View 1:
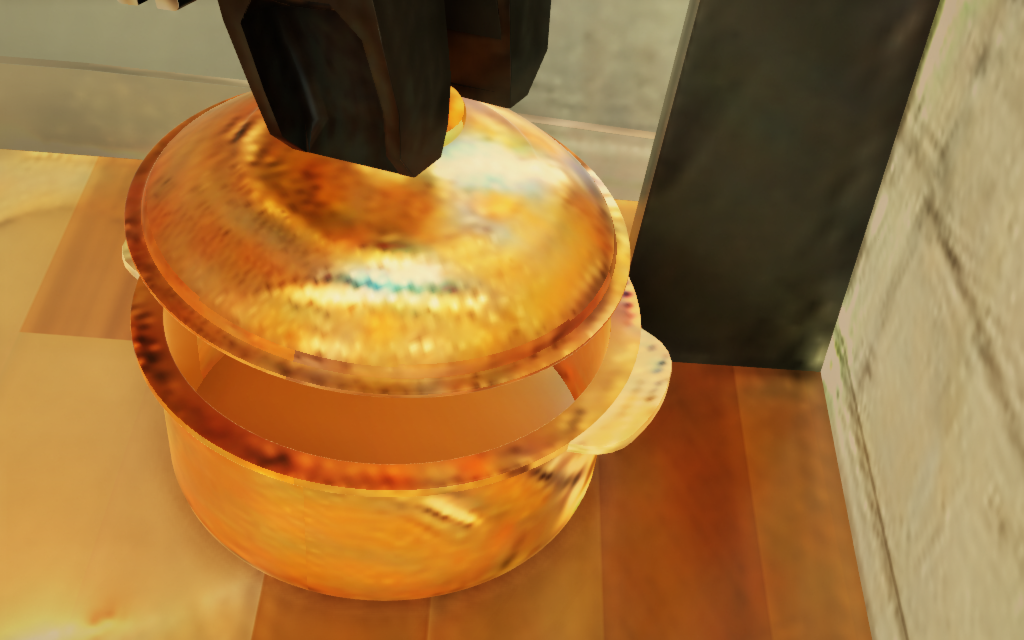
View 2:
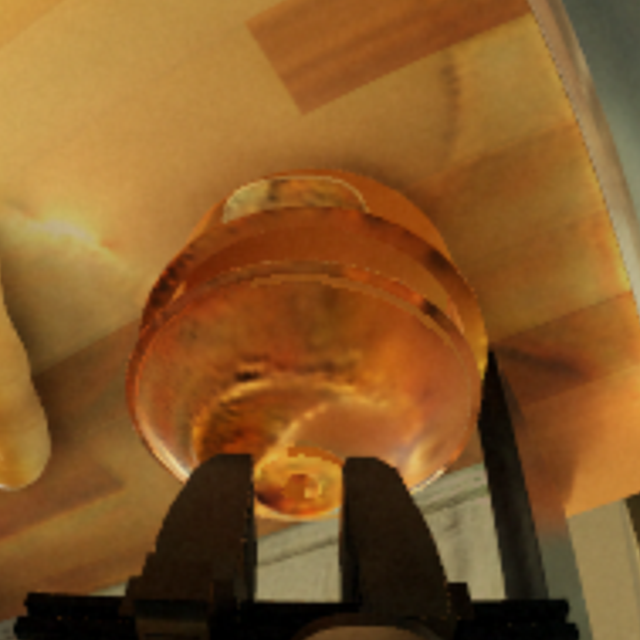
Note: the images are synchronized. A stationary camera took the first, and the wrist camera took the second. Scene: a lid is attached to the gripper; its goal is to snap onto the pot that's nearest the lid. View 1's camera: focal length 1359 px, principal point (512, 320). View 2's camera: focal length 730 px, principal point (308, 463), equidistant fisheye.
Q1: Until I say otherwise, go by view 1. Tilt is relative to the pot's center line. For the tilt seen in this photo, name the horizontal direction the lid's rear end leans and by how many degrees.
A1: Right, 4°

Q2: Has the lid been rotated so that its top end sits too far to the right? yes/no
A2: yes

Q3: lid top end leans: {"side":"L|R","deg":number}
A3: {"side":"R","deg":4}

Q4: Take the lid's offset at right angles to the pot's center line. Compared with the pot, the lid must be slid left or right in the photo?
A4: Right

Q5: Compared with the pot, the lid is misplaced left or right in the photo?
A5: Left

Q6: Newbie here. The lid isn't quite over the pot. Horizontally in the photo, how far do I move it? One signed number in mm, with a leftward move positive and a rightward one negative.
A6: -1.4 mm

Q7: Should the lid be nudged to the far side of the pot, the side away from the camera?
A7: Yes

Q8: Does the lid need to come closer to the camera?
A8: No.
